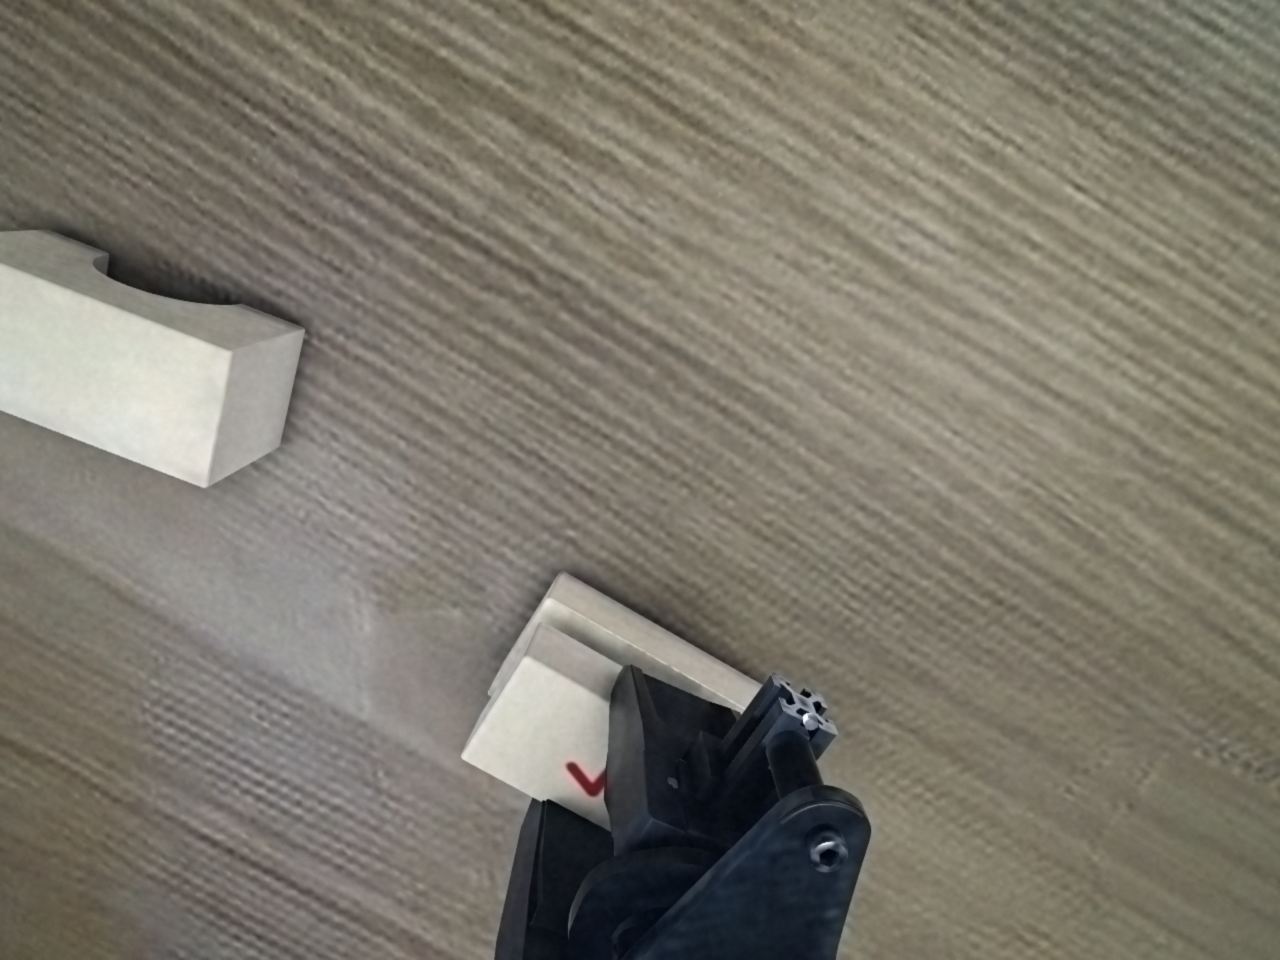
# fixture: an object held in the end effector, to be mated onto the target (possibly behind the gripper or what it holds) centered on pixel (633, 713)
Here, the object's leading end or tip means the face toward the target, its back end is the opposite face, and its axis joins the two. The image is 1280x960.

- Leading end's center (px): [628, 735]
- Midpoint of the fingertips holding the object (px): [622, 749]
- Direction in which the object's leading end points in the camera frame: [0.11, -0.33, 0.94]
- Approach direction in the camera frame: [0.12, -0.31, 0.94]
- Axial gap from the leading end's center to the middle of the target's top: 4.3 mm
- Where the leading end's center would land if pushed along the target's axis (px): [630, 724]
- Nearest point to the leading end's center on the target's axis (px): [631, 724]
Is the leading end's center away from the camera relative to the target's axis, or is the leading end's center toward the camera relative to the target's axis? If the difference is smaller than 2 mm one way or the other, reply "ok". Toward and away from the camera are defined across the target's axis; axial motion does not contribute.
Away
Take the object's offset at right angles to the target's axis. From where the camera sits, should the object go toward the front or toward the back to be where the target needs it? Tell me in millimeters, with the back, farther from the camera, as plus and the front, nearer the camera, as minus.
-2.9 mm
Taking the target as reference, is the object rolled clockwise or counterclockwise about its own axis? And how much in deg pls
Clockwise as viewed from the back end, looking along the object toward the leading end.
0.4 deg clockwise
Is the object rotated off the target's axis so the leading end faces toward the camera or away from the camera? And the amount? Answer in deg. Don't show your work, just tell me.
0.8 deg toward
